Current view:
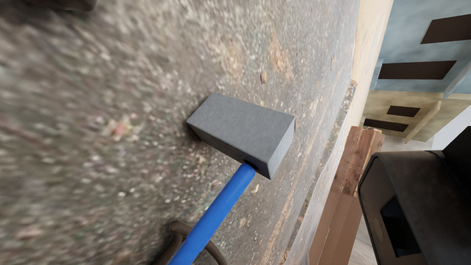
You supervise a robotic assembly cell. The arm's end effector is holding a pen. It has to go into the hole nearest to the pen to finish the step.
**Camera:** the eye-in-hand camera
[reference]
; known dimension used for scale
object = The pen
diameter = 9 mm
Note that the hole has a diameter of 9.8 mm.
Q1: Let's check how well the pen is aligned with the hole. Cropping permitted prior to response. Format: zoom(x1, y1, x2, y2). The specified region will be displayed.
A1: zoom(180, 130, 280, 230)
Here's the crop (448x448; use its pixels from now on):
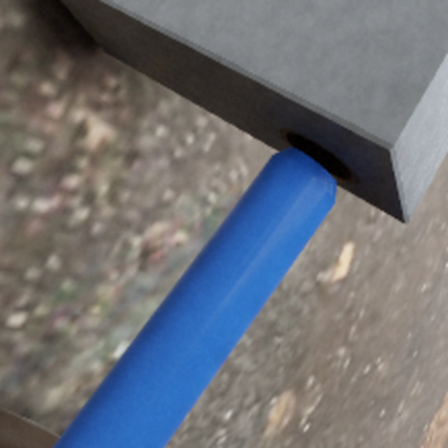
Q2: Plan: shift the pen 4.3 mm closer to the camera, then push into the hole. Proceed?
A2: Not yet. That move goes the wrong way. Swing the pen's rear end 4° right, pivoting on its leading end. Move the pen 4.3 mm farther from the camera. Then push it straight in.
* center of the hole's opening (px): (318, 156)
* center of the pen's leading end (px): (312, 165)
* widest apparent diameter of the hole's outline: 80 px
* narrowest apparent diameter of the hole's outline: 18 px
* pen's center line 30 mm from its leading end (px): (146, 395)
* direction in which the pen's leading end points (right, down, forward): [0.61, -0.73, 0.30]
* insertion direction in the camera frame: [0.56, -0.75, 0.35]
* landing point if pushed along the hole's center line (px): (322, 149)
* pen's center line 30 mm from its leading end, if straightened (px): (160, 410)
